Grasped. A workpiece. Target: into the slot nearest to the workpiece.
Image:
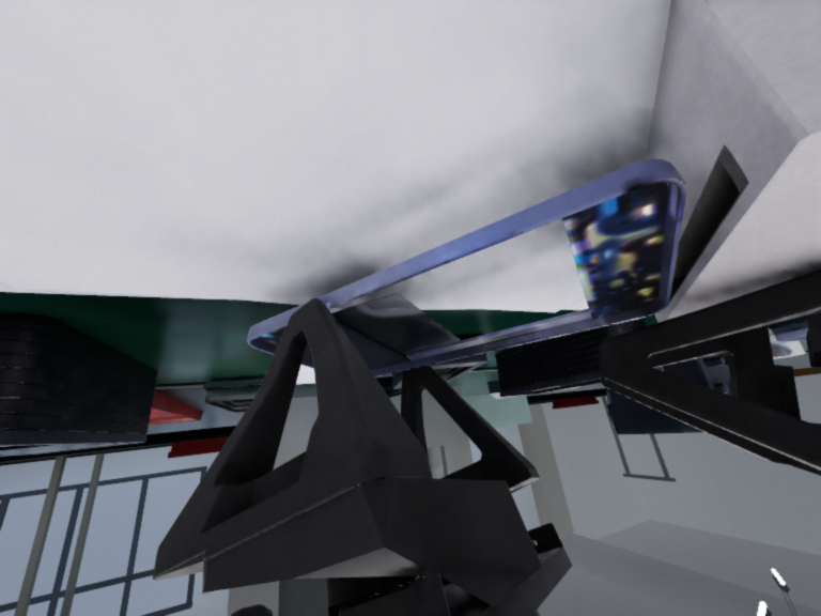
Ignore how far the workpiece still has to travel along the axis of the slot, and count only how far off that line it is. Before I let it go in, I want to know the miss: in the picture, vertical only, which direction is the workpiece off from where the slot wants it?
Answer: Up
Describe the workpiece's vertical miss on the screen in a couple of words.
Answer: Too far up
